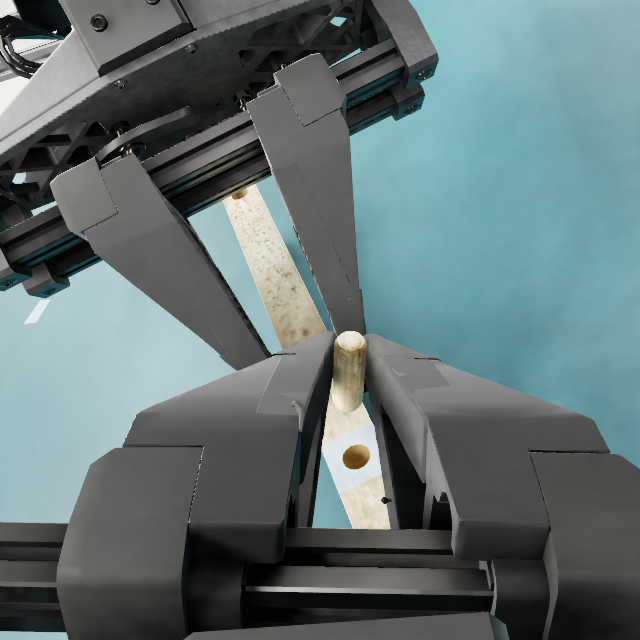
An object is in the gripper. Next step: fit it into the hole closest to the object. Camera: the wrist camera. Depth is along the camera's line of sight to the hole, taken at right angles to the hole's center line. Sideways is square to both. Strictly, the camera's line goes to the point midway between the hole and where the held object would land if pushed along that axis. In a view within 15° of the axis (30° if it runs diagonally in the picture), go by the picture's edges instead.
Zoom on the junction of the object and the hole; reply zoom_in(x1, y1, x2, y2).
zoom_in(210, 300, 440, 530)
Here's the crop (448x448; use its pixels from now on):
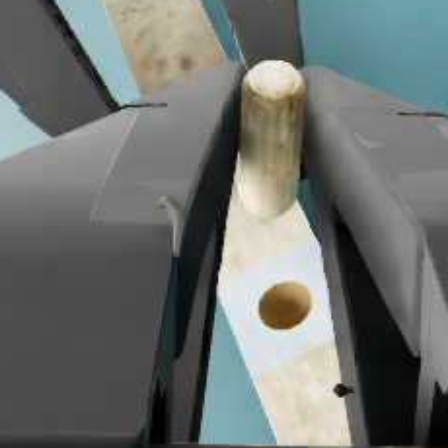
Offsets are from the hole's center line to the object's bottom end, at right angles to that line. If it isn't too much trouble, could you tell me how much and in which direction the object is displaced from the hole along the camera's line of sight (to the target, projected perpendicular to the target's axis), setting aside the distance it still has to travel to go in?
5.8 mm away from the camera
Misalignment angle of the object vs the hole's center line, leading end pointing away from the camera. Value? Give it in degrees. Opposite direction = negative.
9
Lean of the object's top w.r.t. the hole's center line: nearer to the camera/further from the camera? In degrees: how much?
Nearer, 9°
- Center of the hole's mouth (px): (284,305)
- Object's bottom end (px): (267,199)
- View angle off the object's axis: 37°
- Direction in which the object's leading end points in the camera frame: [-0.01, 0.69, 0.73]
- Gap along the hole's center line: 15.0 mm
